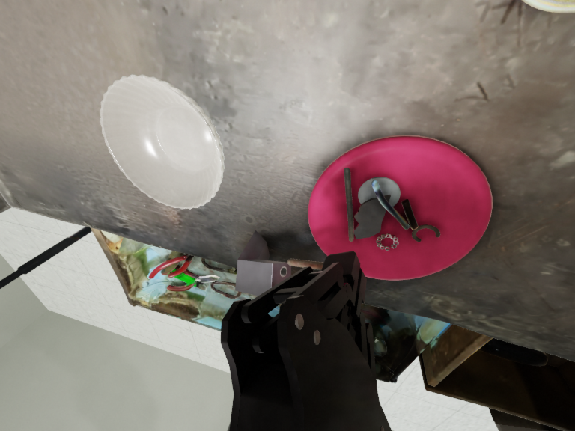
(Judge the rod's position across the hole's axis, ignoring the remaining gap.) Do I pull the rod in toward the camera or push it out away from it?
Push it out away from the camera, 9 mm.

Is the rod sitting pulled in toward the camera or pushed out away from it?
Pulled in toward the camera, 9 mm.

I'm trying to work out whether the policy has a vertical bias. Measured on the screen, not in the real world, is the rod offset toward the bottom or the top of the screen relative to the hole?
Top

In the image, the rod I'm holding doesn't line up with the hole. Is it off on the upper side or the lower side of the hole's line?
upper

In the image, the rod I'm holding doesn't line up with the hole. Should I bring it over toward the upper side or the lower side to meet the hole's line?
lower

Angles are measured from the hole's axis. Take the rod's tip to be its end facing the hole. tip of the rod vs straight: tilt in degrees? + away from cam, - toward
+8°

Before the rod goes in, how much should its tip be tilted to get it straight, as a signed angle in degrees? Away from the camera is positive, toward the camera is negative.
-8°
